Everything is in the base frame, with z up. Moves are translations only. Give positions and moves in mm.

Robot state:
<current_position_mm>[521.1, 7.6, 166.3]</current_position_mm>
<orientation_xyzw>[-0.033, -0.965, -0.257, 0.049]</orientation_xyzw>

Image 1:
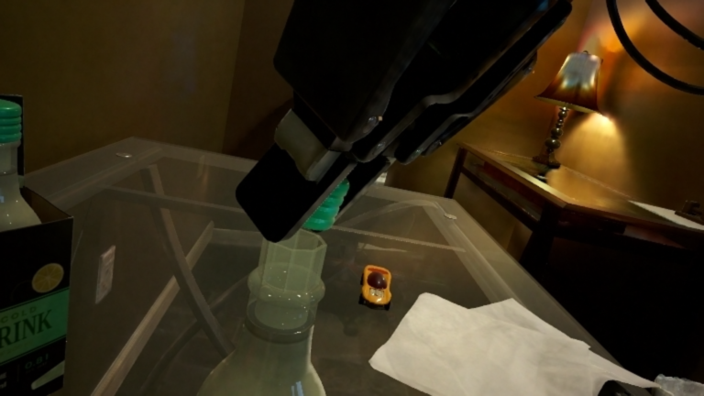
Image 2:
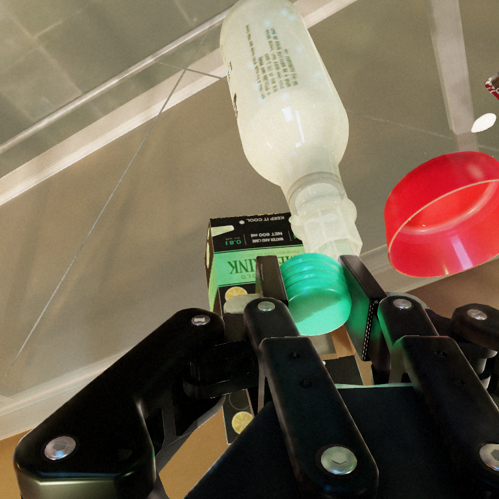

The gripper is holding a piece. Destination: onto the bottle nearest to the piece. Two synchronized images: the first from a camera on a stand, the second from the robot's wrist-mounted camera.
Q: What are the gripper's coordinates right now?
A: [521.1, 7.6, 166.3]
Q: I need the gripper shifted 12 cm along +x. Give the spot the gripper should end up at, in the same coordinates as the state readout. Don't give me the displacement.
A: [641.1, 7.6, 166.3]
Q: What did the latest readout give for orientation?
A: [-0.033, -0.965, -0.257, 0.049]
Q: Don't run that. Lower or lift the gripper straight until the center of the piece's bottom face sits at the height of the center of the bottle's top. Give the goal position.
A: [521.1, 7.6, 162.0]
